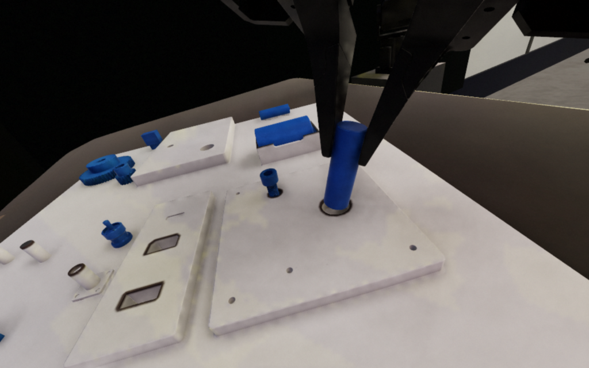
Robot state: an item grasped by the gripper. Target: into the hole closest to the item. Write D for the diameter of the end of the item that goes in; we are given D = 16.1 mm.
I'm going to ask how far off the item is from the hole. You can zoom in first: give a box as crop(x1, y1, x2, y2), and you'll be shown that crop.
crop(260, 100, 400, 240)
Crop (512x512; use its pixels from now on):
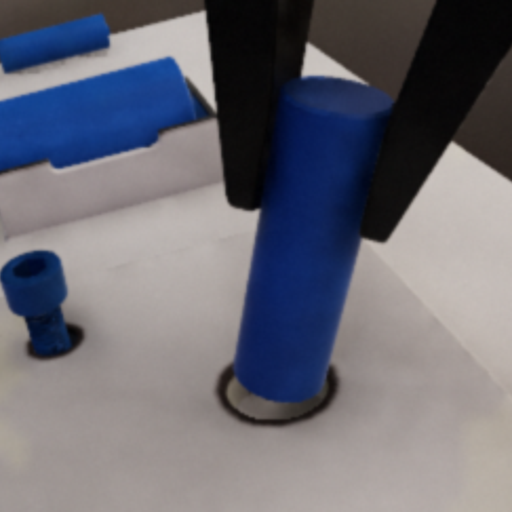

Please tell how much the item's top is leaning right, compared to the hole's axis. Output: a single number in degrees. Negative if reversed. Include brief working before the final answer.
Bottom at x=278, y=374
30 mm back along its center line: x=310, y=218
If it were straight, that would be at x=259, y=221
The difference has a component of 51.7 px right
At about 6.84 px/mm, that's 51.7 / 6.84 = 7.6 mm
Its top leans asin(7.6 / 30) = 15° that way, so its bottom points left
Answer: 15

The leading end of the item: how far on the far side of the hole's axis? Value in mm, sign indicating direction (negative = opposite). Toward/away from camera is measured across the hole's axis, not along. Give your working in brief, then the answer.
Bottom at x=278, y=374, hole at x=276, y=384
Gap along the axis ≈ 6.1 mm
Pushed straight in, it lands at x=281, y=401
Its miss has a component of 17.2 px closer to the camera
Scale that way ≈ 3.77 px/mm
Offset = 17.2 / 3.77 = 4.6 mm
Answer: -4.6
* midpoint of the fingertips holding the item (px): x=319, y=224
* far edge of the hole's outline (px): x=272, y=352
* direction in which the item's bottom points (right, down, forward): [-0.06, 0.82, 0.57]
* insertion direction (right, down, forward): [0.20, 0.81, 0.55]
